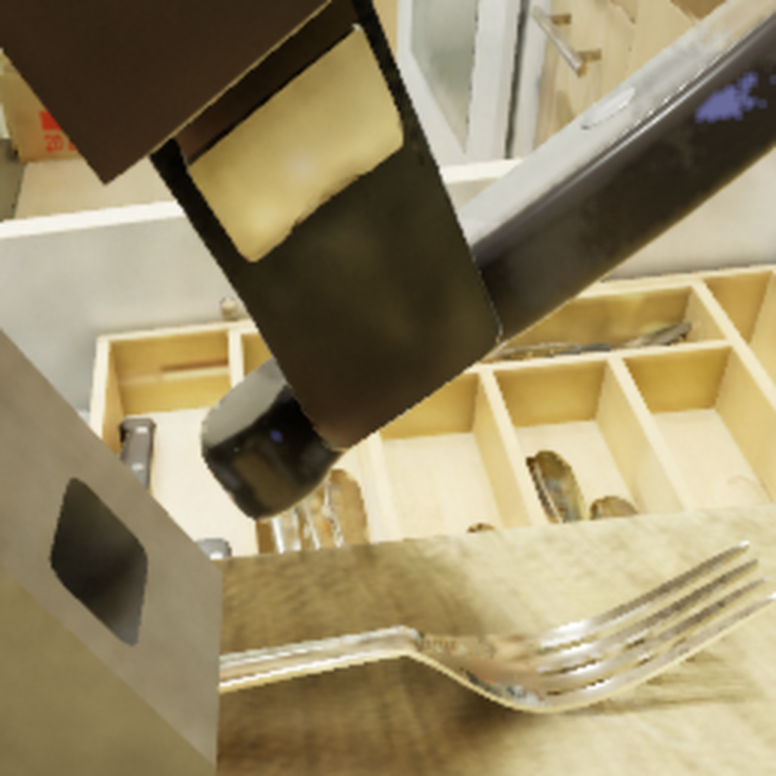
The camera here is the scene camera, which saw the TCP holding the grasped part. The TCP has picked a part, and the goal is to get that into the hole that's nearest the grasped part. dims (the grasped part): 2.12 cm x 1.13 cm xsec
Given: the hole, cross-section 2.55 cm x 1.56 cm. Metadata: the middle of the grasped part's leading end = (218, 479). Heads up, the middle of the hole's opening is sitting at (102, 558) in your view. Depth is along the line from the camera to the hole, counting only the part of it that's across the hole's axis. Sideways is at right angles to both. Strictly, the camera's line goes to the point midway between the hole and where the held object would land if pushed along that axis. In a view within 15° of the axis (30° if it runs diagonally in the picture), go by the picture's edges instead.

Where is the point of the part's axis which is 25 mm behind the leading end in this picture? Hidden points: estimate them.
(393, 347)
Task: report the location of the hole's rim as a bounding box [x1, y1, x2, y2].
[44, 468, 150, 656]
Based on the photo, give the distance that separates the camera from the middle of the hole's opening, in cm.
14.0 cm
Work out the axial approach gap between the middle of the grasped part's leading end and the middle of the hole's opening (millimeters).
17.6
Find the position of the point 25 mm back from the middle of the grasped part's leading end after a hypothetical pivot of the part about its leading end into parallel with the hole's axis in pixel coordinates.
(391, 345)
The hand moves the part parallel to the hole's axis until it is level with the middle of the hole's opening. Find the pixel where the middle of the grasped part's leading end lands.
(114, 560)
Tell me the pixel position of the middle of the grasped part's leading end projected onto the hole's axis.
(208, 476)
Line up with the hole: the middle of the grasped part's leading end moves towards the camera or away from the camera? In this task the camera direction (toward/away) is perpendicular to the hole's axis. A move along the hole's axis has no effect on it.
towards
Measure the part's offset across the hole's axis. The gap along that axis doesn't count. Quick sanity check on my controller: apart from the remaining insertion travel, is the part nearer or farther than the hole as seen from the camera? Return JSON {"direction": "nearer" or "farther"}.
{"direction": "farther"}
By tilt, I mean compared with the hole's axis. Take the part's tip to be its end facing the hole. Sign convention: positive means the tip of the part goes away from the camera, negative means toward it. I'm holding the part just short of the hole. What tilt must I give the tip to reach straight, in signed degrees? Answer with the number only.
9.1
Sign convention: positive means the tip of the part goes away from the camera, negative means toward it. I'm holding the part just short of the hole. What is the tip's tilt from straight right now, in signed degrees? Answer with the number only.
-9.1
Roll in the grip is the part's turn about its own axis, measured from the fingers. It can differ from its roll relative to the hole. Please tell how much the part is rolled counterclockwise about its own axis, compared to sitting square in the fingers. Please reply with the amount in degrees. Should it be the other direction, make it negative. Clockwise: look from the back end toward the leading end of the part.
-13.8
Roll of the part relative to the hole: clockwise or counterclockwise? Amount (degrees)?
2.3° clockwise
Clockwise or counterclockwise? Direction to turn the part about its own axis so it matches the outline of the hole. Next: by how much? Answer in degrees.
2.3° counterclockwise
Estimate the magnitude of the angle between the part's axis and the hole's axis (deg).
9.1
